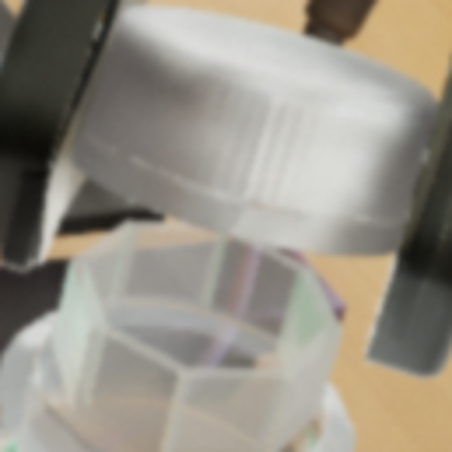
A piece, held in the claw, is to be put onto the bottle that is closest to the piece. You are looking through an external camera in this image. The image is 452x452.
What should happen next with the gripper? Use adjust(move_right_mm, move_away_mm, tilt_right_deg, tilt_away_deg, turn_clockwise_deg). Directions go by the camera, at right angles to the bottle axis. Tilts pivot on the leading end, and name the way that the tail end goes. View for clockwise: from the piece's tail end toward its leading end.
adjust(-0.3, -0.3, -1, -18, 0)
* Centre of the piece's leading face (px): (237, 194)
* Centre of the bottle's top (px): (207, 296)

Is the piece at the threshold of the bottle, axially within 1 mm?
No
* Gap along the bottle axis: 10.1 mm
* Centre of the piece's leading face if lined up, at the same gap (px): (234, 195)
